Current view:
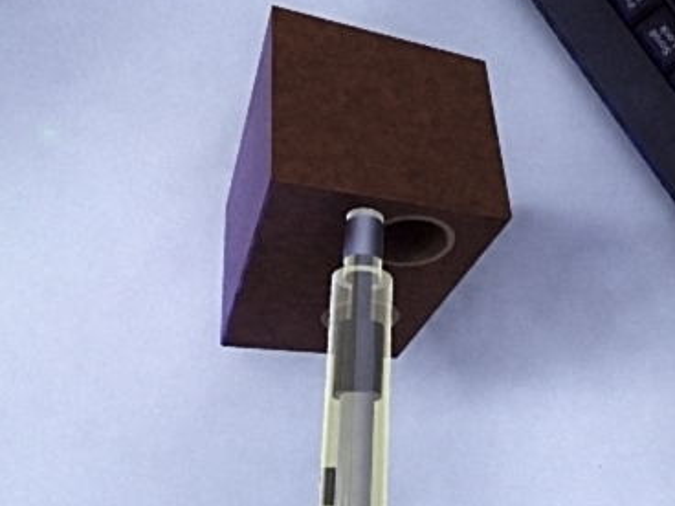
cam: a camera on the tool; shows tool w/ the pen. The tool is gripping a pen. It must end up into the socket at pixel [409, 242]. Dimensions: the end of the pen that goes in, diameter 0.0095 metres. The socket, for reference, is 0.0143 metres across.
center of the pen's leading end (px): [365, 217]
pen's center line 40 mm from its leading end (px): [354, 455]
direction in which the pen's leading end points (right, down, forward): [-0.01, -0.93, 0.36]
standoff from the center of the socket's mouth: 1.4 mm
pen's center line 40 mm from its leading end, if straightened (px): [379, 449]
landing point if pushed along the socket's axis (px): [364, 210]
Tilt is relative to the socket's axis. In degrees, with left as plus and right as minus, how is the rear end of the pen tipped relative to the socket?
+6°
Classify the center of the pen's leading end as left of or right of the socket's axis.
left
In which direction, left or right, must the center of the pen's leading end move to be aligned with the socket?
right
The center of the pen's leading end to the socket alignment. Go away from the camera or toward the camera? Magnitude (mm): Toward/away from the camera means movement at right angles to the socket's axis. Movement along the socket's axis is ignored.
away, 10.7 mm
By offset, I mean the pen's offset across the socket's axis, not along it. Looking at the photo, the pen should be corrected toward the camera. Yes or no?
No
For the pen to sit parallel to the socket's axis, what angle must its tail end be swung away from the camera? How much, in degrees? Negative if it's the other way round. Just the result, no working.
-5
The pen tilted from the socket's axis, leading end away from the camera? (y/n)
no
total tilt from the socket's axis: 7 degrees
